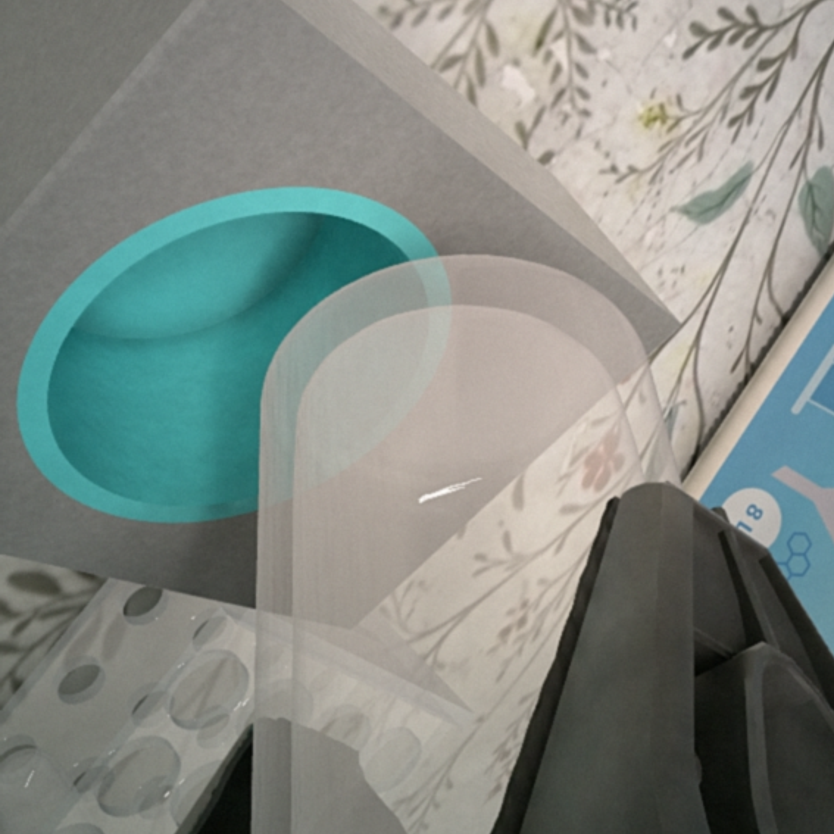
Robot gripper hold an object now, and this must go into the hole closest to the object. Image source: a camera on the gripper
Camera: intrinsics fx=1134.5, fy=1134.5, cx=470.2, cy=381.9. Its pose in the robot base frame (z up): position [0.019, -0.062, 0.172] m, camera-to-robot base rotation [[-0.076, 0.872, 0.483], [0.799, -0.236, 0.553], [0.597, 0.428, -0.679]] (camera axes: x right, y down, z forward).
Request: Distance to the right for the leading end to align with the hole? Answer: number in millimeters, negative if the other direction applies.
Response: -20
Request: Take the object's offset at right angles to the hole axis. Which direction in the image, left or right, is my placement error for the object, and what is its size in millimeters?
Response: Right, 20 mm
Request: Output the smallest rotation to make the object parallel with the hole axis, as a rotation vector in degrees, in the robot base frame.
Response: [-19, -6, 4]
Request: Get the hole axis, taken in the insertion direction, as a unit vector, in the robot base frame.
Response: [-0.26, 0.14, -0.95]
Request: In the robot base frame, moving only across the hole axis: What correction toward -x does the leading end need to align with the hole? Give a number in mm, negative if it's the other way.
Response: -5
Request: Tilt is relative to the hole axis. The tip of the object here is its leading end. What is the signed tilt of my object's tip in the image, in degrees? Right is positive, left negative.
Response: 20°
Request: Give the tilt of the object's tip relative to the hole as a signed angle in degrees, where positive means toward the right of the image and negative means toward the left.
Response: +20°
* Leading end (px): (454, 375)
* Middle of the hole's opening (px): (251, 373)
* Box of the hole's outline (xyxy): [47, 211, 428, 506]
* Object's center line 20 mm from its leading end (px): (472, 523)
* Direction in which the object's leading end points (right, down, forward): [-0.10, -0.76, 0.64]
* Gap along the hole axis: 11 mm
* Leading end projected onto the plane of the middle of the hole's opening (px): (414, 313)
